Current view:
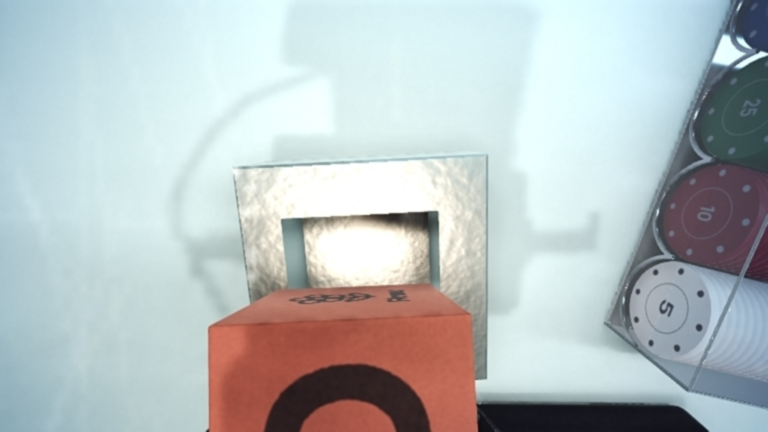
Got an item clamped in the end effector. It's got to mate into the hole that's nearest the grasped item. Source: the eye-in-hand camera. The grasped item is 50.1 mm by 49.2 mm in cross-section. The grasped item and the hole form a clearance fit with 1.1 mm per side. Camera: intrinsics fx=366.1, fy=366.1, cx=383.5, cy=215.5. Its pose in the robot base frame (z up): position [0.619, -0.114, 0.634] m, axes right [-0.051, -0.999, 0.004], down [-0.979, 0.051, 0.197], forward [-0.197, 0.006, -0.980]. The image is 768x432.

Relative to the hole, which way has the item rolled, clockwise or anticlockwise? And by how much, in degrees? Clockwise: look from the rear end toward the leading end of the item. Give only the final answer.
Clockwise, 1.0°
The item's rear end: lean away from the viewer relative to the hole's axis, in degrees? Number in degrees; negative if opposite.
-15.3
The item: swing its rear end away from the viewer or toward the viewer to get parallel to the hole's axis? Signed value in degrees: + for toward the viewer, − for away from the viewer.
-15.3
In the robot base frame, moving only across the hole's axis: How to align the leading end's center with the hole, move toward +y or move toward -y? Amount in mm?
-y, 3.2 mm
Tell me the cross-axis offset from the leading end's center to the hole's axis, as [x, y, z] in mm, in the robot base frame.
[20.8, -3.2, 0.0]
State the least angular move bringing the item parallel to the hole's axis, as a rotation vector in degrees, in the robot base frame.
[-3, -15, 0]
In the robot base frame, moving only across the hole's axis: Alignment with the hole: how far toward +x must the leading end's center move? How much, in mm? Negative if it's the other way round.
+20.8
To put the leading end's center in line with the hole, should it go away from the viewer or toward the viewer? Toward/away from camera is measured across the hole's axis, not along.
Toward
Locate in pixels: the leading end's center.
[356, 363]
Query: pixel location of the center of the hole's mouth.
[364, 287]
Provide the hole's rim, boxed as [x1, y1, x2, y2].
[280, 210, 441, 358]
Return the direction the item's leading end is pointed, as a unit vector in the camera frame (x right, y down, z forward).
[-0.03, 0.07, 1.00]
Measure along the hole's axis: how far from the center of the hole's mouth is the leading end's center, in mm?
11.9 mm
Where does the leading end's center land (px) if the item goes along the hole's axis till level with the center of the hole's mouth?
[358, 343]
